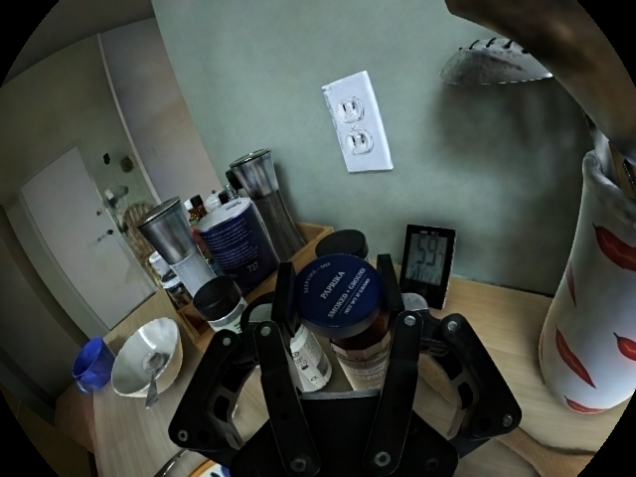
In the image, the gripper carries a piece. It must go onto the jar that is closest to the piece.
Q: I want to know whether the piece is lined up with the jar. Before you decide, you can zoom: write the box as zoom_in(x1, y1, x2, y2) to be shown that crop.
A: zoom_in(290, 250, 430, 390)
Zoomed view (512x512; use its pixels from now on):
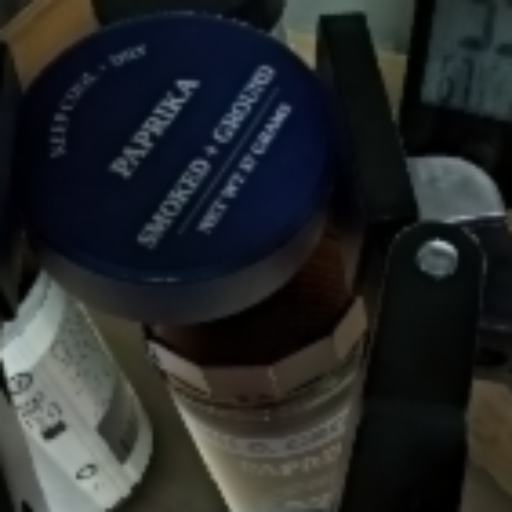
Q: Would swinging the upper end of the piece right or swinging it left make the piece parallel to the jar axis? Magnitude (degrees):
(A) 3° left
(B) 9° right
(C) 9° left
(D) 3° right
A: C
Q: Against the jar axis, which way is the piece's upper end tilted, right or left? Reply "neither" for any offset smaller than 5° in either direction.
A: Right
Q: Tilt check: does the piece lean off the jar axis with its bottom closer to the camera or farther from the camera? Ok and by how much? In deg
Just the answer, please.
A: Farther, 14°
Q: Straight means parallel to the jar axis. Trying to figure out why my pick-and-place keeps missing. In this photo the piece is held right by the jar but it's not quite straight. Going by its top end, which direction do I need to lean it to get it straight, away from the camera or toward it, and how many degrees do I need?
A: Away from the camera, 14°
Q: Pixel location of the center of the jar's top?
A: (249, 263)
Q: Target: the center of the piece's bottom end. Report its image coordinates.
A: (174, 181)
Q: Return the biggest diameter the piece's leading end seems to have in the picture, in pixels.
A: 314 px
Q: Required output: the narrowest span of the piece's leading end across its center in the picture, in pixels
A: 262 px
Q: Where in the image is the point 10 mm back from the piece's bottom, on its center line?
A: (170, 144)
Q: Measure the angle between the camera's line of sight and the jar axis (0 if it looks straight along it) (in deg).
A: 40°
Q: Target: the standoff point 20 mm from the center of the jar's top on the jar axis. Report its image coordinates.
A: (223, 188)
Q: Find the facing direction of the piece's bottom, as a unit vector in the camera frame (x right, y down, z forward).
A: [0.12, 0.74, 0.66]
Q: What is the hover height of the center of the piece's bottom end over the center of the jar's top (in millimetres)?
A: 24.3 mm
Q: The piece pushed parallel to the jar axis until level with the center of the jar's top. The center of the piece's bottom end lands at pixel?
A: (210, 273)
